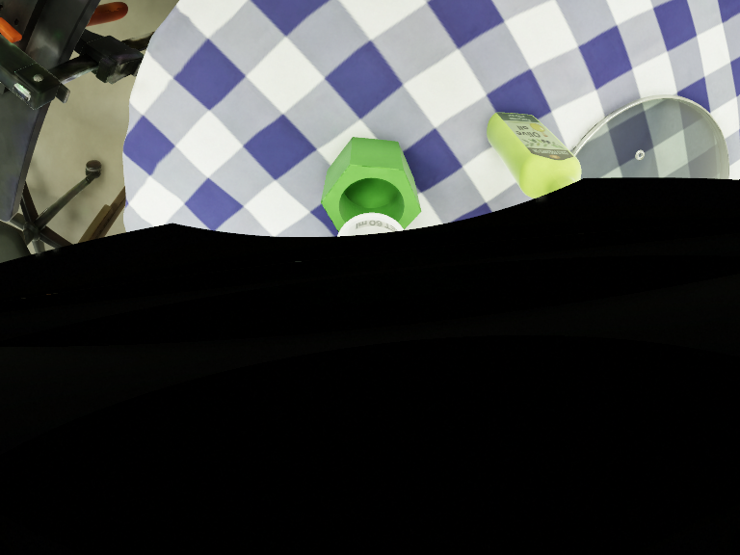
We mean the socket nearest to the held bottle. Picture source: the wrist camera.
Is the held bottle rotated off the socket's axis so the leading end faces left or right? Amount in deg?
0 deg

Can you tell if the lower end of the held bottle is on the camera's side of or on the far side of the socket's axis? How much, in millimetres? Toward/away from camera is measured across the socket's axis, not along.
far side, 4.8 mm

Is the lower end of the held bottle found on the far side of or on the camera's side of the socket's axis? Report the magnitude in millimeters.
far side, 4.8 mm

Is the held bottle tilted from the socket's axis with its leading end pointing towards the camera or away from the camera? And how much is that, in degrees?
away, 13 deg
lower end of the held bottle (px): [371, 246]
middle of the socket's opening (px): [371, 207]
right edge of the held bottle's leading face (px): [408, 245]
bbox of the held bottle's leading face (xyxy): [335, 212, 408, 278]
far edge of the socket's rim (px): [372, 233]
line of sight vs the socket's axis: 31 deg
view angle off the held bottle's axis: 25 deg
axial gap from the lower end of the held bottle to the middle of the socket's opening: 39.0 mm
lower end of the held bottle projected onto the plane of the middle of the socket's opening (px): [371, 212]
